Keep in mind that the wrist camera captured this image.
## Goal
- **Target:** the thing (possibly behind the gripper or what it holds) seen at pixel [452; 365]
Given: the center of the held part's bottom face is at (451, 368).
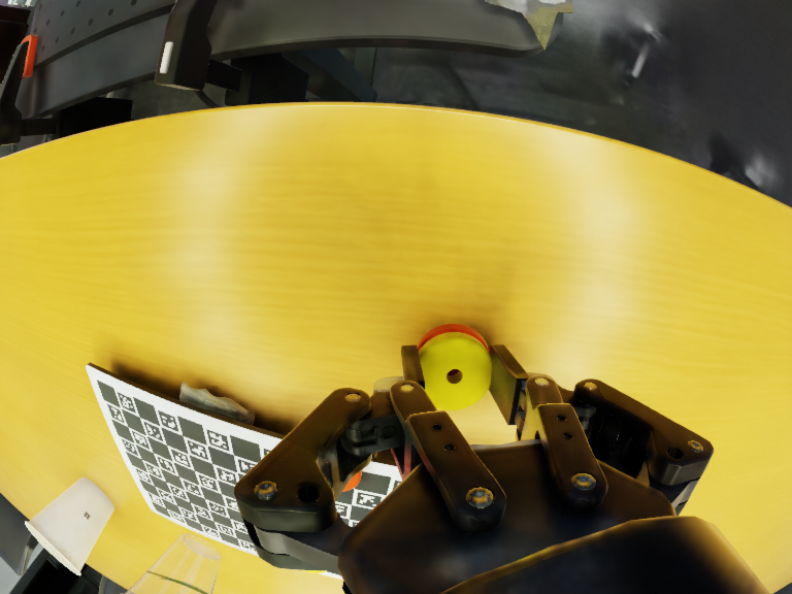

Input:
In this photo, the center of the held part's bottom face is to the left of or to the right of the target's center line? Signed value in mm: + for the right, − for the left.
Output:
-1
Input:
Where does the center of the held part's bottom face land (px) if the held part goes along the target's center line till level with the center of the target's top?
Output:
(451, 365)
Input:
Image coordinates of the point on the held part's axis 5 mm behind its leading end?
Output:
(453, 372)
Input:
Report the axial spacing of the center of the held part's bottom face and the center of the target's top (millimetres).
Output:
3
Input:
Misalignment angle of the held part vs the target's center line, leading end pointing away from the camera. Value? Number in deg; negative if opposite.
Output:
7
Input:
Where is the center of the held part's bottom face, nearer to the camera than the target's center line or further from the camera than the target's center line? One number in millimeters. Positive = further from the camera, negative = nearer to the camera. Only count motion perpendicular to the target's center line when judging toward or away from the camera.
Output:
0
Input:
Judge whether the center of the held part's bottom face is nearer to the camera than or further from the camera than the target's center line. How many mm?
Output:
0 mm
